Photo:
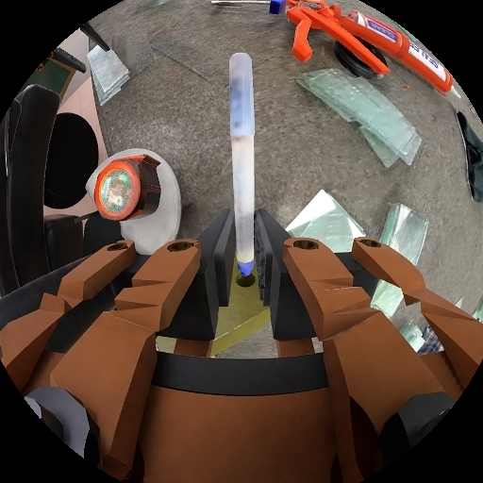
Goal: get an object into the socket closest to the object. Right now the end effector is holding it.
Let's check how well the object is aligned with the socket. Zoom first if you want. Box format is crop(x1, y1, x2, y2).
crop(190, 210, 290, 310)
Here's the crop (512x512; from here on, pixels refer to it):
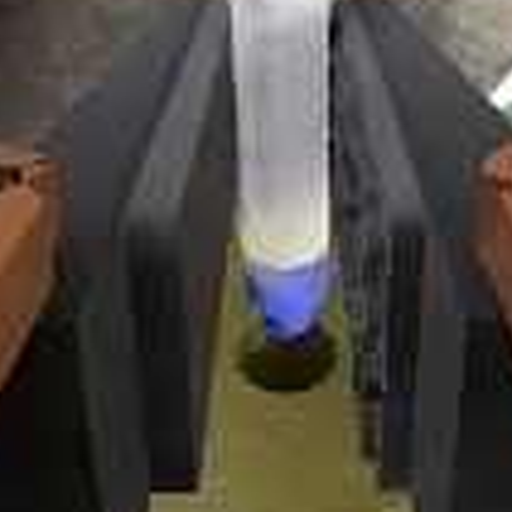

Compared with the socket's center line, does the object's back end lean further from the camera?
Yes

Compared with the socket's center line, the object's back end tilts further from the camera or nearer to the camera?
Further
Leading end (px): [285, 319]
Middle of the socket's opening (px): [286, 353]
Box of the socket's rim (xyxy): [236, 315, 336, 393]
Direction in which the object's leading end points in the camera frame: [0.03, 0.85, 0.53]
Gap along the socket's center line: 0.007 m
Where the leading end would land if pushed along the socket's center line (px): [285, 353]
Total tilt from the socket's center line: 8°
